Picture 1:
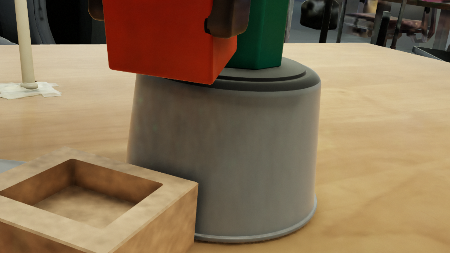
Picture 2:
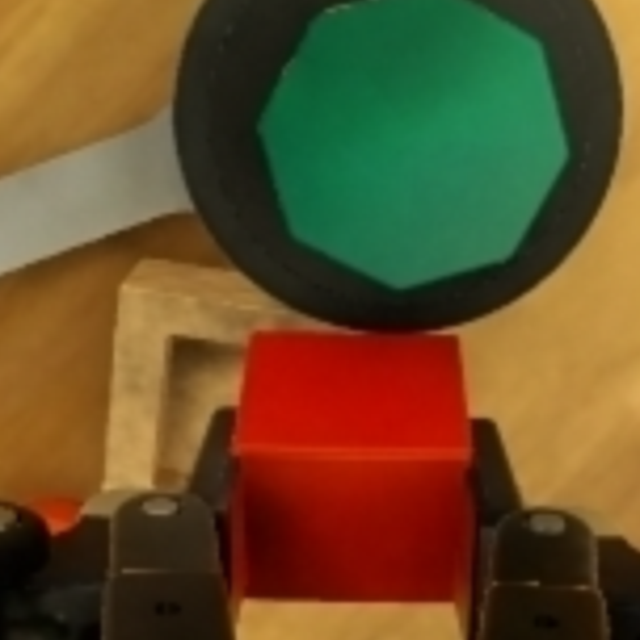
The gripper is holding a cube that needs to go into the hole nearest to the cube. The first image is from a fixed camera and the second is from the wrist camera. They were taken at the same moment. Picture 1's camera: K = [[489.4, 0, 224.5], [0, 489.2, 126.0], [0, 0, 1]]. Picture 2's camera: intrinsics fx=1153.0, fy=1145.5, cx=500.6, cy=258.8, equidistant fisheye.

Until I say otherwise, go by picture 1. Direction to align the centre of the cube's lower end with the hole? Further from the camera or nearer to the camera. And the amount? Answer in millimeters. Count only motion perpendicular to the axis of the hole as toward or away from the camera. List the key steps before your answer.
Picture 1: leading end at [176, 60], hole at [84, 188]
Picture 2: leading end at [354, 404], hole at [252, 426]
Let g be the gap along the axis, d the offset away from picture 1's camera, and s the offset to the right in picture 1
s ≈ 27.4 mm
In picture 1 it looks 39.6 mm out along the axis: 0.9 g + 0.44 d - 0.04 s = 39.6
In picture 2 it looks -7.5 mm out along the axis: 0.38 g - 0.72 d - 0.58 s = -7.5
Solving: g = 40.5 mm, d = 9.7 mm
Final answer: Nearer, 9.7 mm
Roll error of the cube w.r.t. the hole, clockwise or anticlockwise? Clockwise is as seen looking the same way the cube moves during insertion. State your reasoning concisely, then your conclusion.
Across its leading end, its midline runs from [128, 54] to [226, 67]
Matched to the hole, that would run from [132, 51] to [223, 70]
So it's rolled about 8° anticlockwise
Final answer: Anticlockwise
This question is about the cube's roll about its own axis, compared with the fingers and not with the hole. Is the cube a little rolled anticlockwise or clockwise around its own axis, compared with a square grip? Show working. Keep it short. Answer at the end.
Across its leading end, its midline runs from [128, 54] to [226, 67]
Square in the fingers, that would run from [129, 53] to [225, 68]
So it's rolled about 2° anticlockwise
Final answer: Anticlockwise
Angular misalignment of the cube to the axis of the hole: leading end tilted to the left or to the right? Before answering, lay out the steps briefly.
Leading end at [176, 60]
10 mm back along its center line: [175, 30]
If it were straight, that would be at [178, 29]
The difference has a component of 3.1 px to the left
At about 3.22 px/mm, that's 3.1 / 3.22 = 1.0 mm
Its tail end leans asin(1.0 / 10) = 6° that way, so its leading end points to the right
Final answer: Right
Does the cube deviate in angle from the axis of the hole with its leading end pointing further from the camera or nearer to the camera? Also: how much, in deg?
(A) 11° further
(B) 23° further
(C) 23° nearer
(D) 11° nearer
A
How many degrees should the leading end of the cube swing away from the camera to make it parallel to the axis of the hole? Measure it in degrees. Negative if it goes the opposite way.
-11
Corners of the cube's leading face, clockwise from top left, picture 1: [107, 70], [146, 39], [238, 51], [211, 86]
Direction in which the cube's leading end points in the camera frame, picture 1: [-0.02, 0.86, 0.51]
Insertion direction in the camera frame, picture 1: [-0.09, 0.94, 0.32]
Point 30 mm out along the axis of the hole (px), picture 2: [237, 488]
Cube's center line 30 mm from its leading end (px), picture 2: [352, 520]
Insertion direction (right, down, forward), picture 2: [-0.12, -0.23, 0.97]
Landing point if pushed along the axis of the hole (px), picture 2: [355, 332]
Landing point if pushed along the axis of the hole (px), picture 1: [169, 176]
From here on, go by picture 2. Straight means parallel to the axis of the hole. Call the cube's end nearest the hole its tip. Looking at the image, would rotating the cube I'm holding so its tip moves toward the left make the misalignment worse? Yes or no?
Yes
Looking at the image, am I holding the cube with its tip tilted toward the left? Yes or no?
Yes
